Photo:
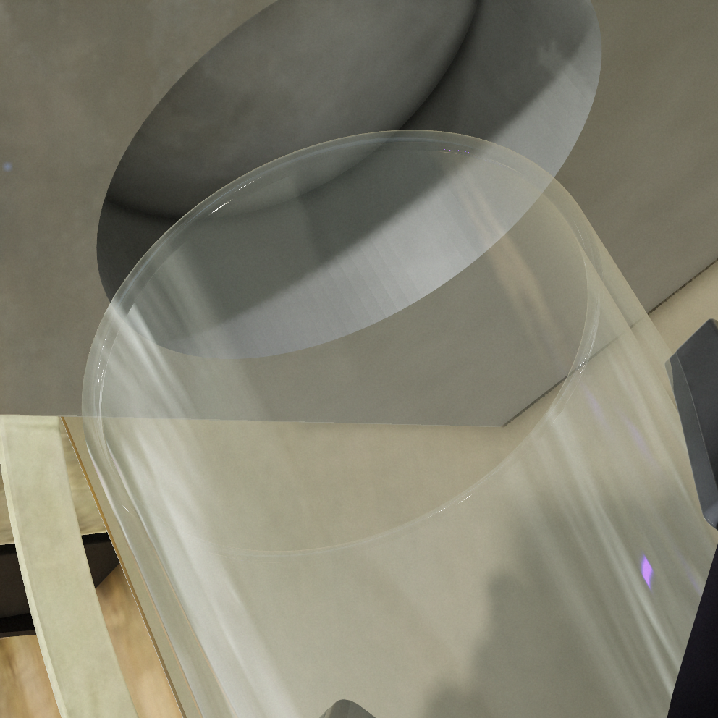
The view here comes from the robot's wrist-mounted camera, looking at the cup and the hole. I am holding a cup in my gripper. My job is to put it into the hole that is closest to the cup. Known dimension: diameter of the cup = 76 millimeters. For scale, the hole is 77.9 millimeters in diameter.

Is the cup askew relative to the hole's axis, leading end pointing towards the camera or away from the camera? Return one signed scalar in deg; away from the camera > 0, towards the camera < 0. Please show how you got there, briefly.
If it were straight, the cup would be seen about 67° from end-on
It's seen about 46° from end-on
Its rear end leans 67 - 46 = 21° towards the camera, so its leading end points away from the camera
Answer: +21
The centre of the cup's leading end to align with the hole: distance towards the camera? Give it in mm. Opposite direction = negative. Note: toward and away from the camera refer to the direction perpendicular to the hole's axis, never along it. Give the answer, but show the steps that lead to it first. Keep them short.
Leading end at [361, 380], hole at [366, 194]
Gap along the axis ≈ 21.7 mm
Pushed straight in, it lands at [297, 265]
Its miss has a component of 26.0 px away from the camera
Scale that way ≈ 3.68 px/mm
Offset = 26.0 / 3.68 = 7.1 mm
Answer: +7.1
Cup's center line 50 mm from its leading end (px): [524, 690]
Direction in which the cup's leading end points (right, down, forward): [-0.34, -0.62, 0.70]
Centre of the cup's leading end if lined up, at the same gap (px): [438, 310]
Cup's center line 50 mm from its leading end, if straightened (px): [548, 716]
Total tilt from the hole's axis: 21 degrees
